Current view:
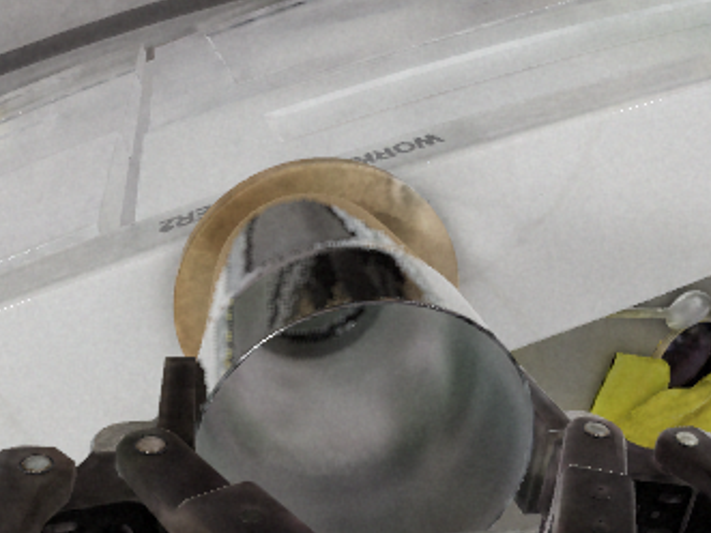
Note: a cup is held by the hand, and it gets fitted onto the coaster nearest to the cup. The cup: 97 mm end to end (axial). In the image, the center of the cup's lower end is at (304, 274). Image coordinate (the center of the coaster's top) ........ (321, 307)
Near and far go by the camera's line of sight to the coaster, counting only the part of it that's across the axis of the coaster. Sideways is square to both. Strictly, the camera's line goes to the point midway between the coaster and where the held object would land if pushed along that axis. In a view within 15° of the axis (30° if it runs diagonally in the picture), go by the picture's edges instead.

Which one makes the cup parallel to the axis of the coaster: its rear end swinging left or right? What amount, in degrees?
right, 1°

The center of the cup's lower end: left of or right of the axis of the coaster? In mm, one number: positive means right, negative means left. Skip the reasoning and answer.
-0.9

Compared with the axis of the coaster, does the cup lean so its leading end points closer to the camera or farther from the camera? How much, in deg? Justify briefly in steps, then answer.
If it were straight, the cup would be seen about 27° from end-on
It's seen about 22° from end-on
Its rear end leans 27 - 22 = 5° closer to the camera, so its leading end points farther from the camera
=> farther, 5°

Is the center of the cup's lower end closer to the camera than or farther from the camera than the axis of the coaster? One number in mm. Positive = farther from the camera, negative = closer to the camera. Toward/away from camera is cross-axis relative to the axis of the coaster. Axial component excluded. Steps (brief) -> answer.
Leading end at (304, 274), coaster at (321, 307)
Gap along the axis ≈ 8.3 mm
Pushed straight on, it lands at (299, 264)
Its miss has a component of 49.0 px closer to the camera
Scale that way ≈ 2.74 px/mm
Offset = 49.0 / 2.74 = 17.9 mm
=> -17.9

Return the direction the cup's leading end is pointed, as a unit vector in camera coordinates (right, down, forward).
[-0.01, -0.41, 0.91]

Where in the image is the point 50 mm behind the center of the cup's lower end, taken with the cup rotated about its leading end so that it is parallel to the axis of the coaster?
(340, 359)

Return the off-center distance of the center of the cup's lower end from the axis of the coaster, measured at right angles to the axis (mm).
17.9 mm

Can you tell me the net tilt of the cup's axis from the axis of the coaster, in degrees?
5°
